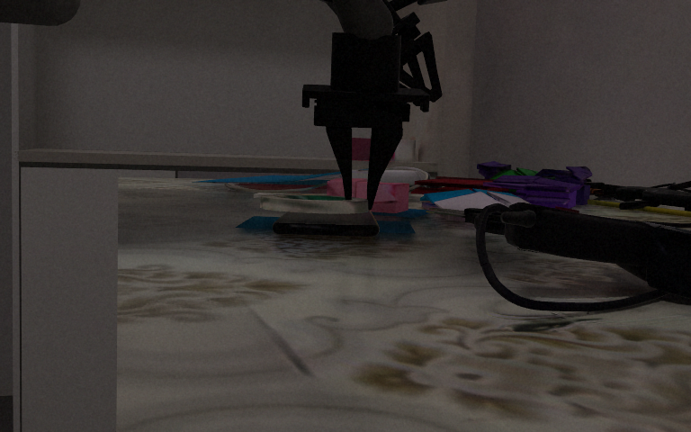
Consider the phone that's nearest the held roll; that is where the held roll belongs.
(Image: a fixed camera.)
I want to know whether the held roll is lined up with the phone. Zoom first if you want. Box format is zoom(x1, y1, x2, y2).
zoom(140, 80, 390, 330)
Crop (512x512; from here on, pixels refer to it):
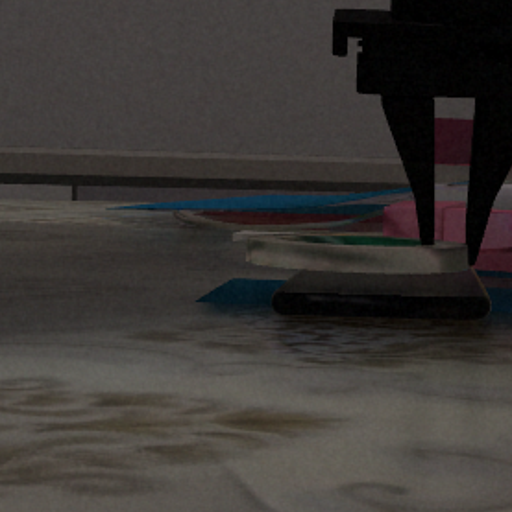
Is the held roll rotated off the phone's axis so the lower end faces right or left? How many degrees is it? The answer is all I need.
0°
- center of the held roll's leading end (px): (357, 264)
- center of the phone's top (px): (385, 275)
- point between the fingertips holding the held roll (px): (448, 262)
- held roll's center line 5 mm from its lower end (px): (358, 252)
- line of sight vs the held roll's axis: 86°
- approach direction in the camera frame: [-0.04, 1.00, 0.09]
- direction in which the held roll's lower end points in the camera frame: [-0.04, 1.00, 0.08]
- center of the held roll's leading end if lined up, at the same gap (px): (386, 260)
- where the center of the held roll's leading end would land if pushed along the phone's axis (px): (357, 278)
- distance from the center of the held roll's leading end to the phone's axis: 24.6 mm
